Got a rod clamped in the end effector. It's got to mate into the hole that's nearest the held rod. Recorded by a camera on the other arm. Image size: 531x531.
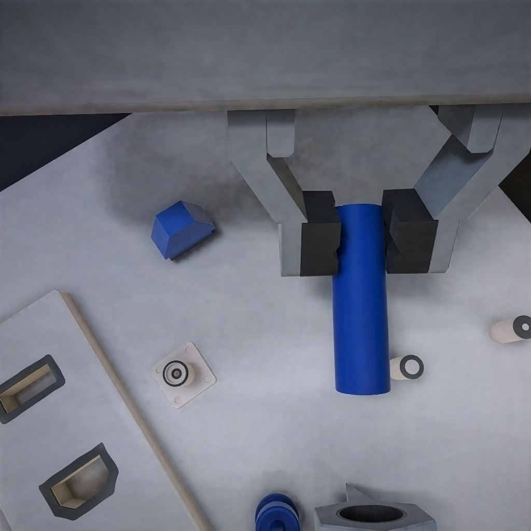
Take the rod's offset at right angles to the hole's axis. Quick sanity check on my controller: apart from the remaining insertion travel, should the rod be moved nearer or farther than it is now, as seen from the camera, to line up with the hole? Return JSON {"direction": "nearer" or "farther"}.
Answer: {"direction": "farther"}

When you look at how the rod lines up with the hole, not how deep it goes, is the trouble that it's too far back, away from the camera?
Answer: No

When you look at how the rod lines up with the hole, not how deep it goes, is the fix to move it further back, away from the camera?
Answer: Yes

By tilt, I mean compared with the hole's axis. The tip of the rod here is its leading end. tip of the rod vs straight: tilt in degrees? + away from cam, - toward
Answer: +10°

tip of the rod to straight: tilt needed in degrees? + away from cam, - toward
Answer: -10°

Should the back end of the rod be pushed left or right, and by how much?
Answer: Left, 2°
